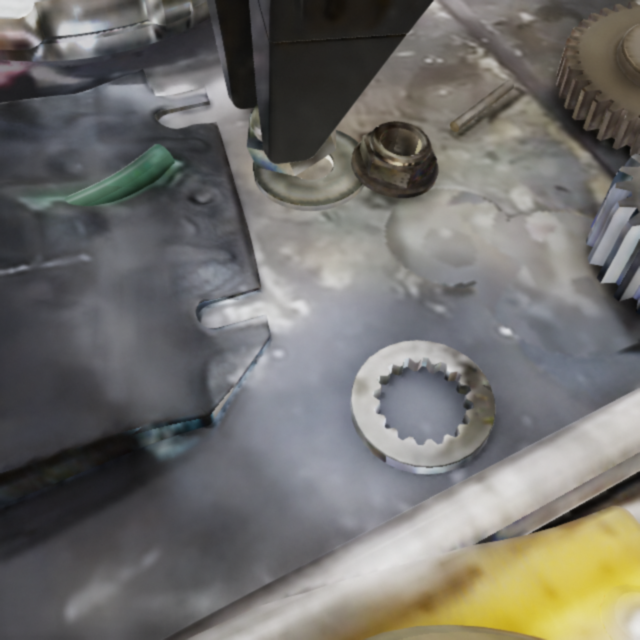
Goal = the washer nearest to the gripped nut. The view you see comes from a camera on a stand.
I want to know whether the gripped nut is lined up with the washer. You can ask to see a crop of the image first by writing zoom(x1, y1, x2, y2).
zoom(190, 20, 440, 270)
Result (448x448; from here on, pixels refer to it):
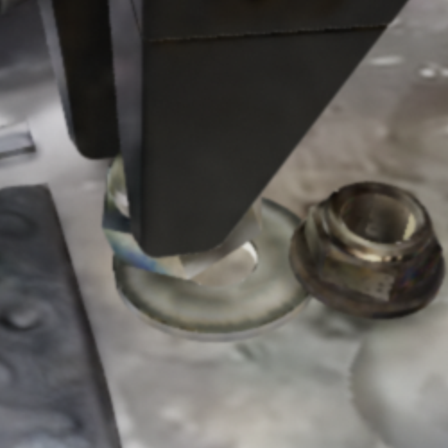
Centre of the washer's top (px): (216, 256)
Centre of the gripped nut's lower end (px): (190, 219)
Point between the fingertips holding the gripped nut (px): (155, 204)
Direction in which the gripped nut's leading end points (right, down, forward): [0.28, 0.54, 0.80]
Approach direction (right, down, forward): [0.01, 0.58, 0.81]
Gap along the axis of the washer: 6.3 mm
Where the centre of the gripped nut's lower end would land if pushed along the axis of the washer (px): (192, 254)
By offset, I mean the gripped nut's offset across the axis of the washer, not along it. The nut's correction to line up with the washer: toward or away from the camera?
Toward
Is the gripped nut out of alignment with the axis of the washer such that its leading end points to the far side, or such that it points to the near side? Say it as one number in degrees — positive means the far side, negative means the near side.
1
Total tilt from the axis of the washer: 16°
